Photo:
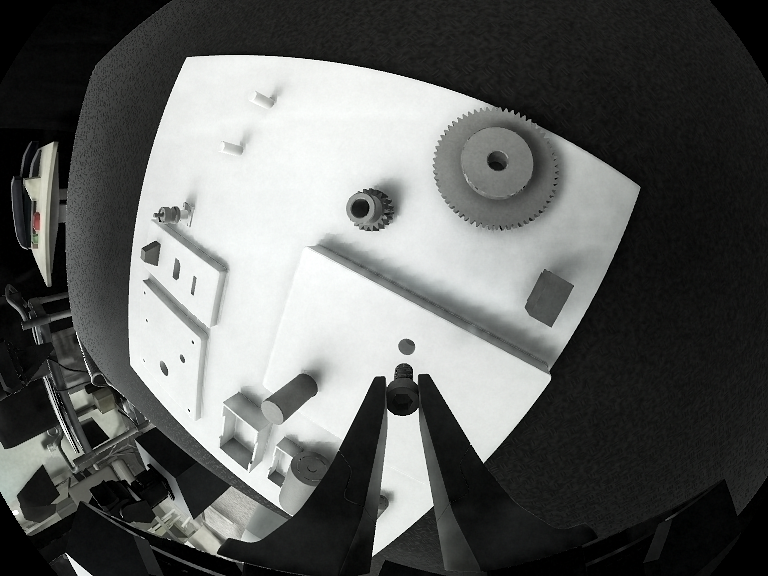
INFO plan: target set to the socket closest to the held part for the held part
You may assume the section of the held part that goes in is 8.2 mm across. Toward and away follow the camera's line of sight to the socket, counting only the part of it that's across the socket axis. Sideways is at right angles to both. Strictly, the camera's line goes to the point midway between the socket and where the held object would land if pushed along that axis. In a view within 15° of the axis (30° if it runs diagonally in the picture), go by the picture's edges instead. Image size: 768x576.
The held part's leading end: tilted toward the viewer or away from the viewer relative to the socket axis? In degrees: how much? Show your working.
Leading end at (403, 370)
20 mm back along its center line: (402, 391)
If it were straight, that would be at (391, 392)
The difference has a component of 5.9 px toward the viewer
At about 2.14 px/mm, that's 5.9 / 2.14 = 2.8 mm
Its back end leans asin(2.8 / 20) = 8° that way, so its leading end points away from the viewer
So: 8 deg away
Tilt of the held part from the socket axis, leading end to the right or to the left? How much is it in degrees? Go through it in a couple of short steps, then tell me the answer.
Leading end at (403, 370)
20 mm back along its center line: (402, 391)
If it were straight, that would be at (391, 392)
The difference has a component of 9.5 px to the right
At about 2.56 px/mm, that's 9.5 / 2.56 = 3.7 mm
Its back end leans asin(3.7 / 20) = 11° that way, so its leading end points to the left
So: 11 deg left
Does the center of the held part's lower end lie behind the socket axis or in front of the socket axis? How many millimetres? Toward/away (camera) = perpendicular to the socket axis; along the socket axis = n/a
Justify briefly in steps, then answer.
Leading end at (403, 370), socket at (406, 346)
Gap along the axis ≈ 22.4 mm
Pushed straight in, it lands at (414, 352)
Its miss has a component of 0.9 px away from the viewer
Scale that way ≈ 1.75 px/mm
Offset = 0.9 / 1.75 = 0.5 mm
So: 0.5 mm behind
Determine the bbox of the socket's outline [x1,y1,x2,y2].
[398, 338, 415, 354]
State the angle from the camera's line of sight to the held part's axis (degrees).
24
